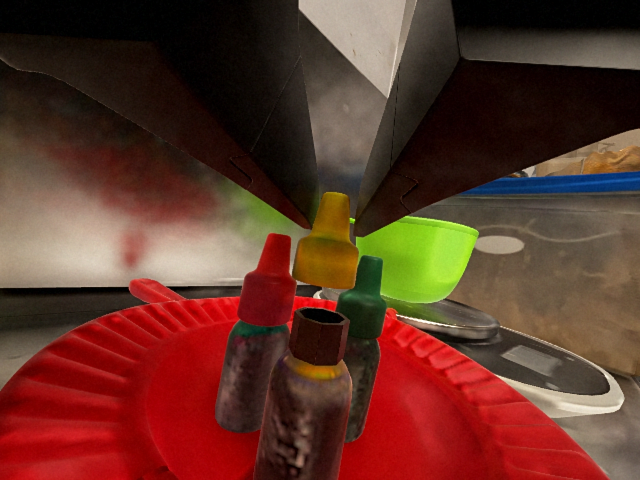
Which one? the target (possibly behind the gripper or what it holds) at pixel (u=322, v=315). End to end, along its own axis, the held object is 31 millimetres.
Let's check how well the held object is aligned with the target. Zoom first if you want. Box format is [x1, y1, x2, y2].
[210, 110, 430, 330]
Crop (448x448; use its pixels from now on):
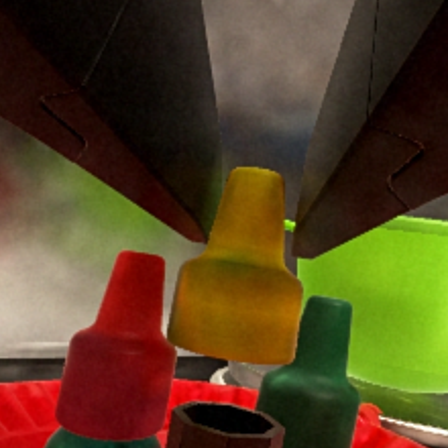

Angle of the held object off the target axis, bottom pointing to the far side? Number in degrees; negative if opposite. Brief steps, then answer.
If it were straight, the held object would be seen about 81° from end-on
It's seen about 83° from end-on
Its tail end leans 83 - 81 = 2° to the far side, so its bottom points to the near side
Answer: -2

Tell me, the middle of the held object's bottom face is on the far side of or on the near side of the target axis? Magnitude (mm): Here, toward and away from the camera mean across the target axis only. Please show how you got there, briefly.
Bottom at (228, 352), target at (228, 417)
Gap along the axis ≈ 7.7 mm
Pushed straight on, it lands at (220, 398)
Its miss has a component of 17.0 px to the far side
Scale that way ≈ 1.74 px/mm
Offset = 17.0 / 1.74 = 9.8 mm
Answer: 9.8 mm to the far side

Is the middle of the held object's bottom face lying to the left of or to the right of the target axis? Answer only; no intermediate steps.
left

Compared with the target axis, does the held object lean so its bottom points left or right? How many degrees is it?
1° right
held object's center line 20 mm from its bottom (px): (248, 233)
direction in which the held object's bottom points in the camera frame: [-0.16, 0.99, -0.04]
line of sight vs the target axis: 74°
